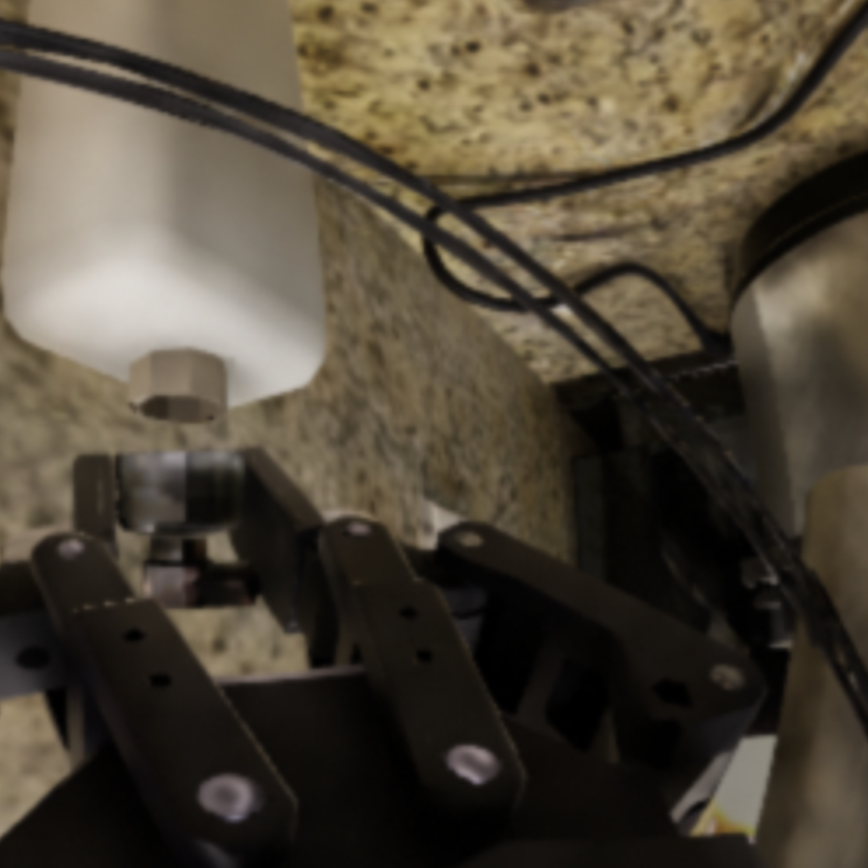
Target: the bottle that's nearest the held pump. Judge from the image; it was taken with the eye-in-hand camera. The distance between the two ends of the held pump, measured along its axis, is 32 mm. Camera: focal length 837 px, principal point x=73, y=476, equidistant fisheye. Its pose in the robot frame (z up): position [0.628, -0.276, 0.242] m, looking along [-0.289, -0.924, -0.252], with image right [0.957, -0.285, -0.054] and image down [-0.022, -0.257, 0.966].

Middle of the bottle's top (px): x=178, y=409
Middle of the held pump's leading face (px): x=179, y=448
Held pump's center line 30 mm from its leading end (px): x=177, y=601
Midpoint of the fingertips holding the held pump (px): x=171, y=490
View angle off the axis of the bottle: 71 deg
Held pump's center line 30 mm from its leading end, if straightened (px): x=174, y=603
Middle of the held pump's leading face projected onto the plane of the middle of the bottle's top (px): x=179, y=408

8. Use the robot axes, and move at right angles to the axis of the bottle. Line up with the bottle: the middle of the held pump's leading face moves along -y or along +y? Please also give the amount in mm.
-y, 0.1 mm

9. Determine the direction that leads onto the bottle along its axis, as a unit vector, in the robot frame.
[0.00, 0.00, -1.00]

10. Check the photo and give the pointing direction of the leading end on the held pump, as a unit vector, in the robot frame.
[0.04, 0.31, -0.95]

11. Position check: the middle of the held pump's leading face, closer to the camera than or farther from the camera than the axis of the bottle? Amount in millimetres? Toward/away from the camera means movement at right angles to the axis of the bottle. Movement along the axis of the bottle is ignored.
Closer, 0.2 mm

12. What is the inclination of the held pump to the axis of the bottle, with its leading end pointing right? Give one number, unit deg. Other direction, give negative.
-1

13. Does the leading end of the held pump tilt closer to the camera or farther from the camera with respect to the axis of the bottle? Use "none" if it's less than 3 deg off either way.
Closer
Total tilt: 18 deg
